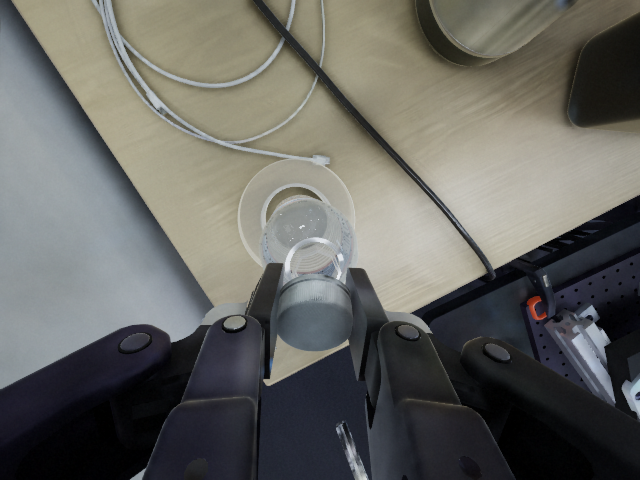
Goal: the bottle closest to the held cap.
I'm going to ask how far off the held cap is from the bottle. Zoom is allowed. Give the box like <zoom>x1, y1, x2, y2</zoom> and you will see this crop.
<zoom>240, 230, 390, 380</zoom>
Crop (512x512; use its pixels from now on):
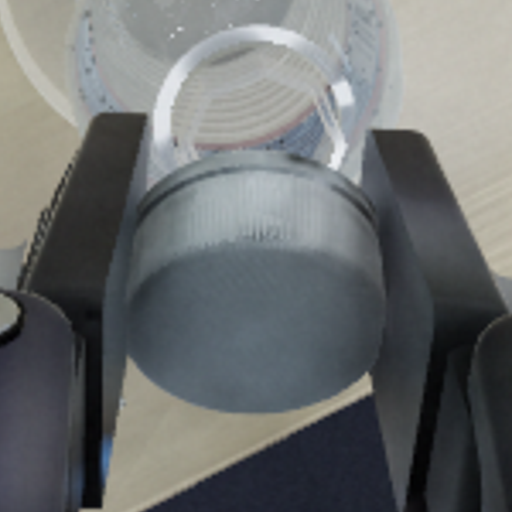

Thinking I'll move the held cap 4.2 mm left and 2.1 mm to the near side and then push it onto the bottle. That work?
Not yet. That move goes the wrong way. Tilt the held cap's tail end 10.5° right and 18.8° to the near side, pivoting on its leading end. Shift the held cap 4.2 mm right and 2.1 mm to the near side. Then slide it straight on.

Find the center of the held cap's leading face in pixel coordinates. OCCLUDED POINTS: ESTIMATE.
(255, 246)

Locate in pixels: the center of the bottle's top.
(263, 149)

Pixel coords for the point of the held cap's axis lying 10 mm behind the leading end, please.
(255, 319)

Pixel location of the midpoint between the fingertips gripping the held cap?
(254, 195)

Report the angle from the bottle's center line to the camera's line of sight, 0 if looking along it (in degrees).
20.1°

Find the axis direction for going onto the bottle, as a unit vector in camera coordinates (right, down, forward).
[-0.12, -0.20, 0.97]

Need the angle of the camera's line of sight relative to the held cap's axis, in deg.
46.1°

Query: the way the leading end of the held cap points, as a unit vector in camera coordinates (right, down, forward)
[-0.02, -0.53, 0.85]

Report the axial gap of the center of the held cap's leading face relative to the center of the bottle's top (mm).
23.9 mm

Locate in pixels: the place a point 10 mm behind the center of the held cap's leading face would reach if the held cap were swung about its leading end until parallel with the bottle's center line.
(265, 290)

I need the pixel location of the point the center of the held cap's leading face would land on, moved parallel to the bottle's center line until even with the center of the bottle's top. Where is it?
(238, 171)
